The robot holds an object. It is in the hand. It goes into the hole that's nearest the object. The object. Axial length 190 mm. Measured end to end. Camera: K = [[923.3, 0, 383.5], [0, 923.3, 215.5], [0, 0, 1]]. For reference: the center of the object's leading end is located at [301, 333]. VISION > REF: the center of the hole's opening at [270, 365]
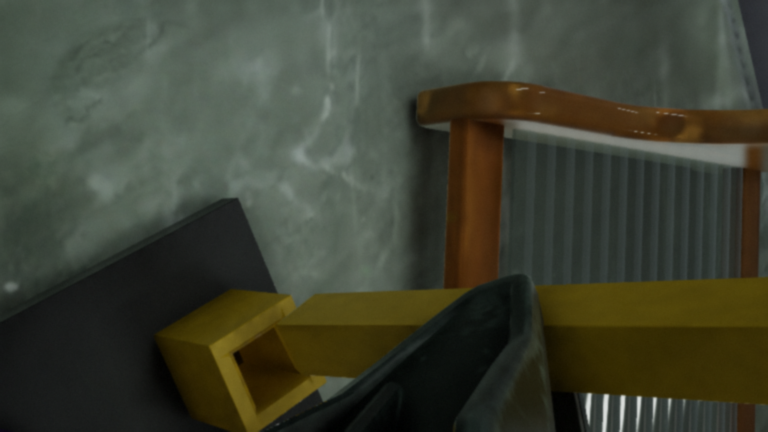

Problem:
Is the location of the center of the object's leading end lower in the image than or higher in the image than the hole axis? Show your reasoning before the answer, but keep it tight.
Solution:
Leading end at [301, 333], hole at [270, 365]
Gap along the axis ≈ 12.2 mm
Pushed straight in, it lands at [273, 329]
Its miss has a component of 35.5 px toward the top of the picture
Scale that way ≈ 4.06 px/mm
Offset = 35.5 / 4.06 = 8.7 mm
=> higher

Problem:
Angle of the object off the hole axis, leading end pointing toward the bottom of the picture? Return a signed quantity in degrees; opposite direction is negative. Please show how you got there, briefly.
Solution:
Leading end at [301, 333]
50 mm back along its center line: [456, 335]
If it were straight, that would be at [444, 355]
The difference has a component of 22.3 px toward the top of the picture
At about 5.06 px/mm, that's 22.3 / 5.06 = 4.4 mm
Its back end leans asin(4.4 / 50) = 5° that way, so its leading end points toward the bottom of the picture
=> 5

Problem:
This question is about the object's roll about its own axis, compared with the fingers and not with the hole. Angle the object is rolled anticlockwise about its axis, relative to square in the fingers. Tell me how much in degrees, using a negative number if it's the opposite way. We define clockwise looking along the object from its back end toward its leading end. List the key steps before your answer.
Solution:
Across its leading end, its midline runs from [289, 310] to [312, 356]
Square in the fingers, that would run from [288, 312] to [314, 354]
So it's rolled about 5° clockwise
=> -5

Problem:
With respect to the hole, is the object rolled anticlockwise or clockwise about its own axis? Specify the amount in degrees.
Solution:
4° anticlockwise

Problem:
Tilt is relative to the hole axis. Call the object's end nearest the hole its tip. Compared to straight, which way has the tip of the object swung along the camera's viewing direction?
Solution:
Toward the camera

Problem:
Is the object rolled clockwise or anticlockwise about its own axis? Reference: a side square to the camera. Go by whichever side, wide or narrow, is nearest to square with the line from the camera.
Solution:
anticlockwise
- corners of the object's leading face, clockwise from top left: [270, 326], [307, 296], [330, 341], [294, 372]
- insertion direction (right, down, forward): [-0.63, 0.01, 0.77]
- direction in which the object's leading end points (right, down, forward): [-0.69, 0.08, 0.72]
